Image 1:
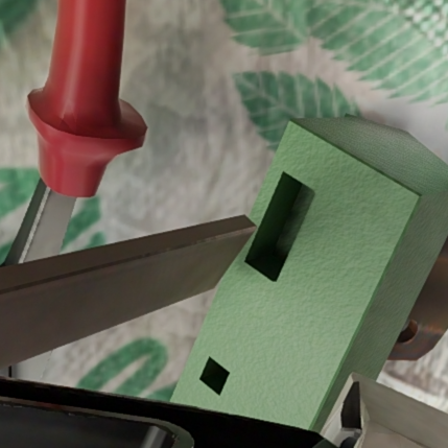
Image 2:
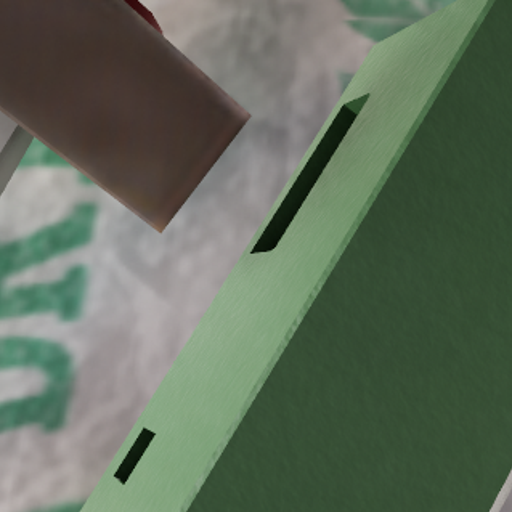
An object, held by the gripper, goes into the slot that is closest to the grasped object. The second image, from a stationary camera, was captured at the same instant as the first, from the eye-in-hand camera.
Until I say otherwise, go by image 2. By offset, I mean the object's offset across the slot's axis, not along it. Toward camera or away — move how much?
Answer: 2 mm toward the camera.

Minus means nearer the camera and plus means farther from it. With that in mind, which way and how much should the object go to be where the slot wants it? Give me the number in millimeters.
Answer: -2 mm

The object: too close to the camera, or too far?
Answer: Too far

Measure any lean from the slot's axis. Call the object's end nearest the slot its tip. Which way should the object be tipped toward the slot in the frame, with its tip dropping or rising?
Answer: rising

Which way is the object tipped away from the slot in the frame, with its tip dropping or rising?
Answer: dropping

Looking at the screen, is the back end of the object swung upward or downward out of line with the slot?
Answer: upward

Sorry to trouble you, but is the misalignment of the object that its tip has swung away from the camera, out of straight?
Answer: Yes

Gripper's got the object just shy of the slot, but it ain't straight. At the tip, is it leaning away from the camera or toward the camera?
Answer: Away

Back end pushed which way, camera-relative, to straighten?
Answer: Away from the camera.

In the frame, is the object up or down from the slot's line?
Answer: It's down from the line in the frame.
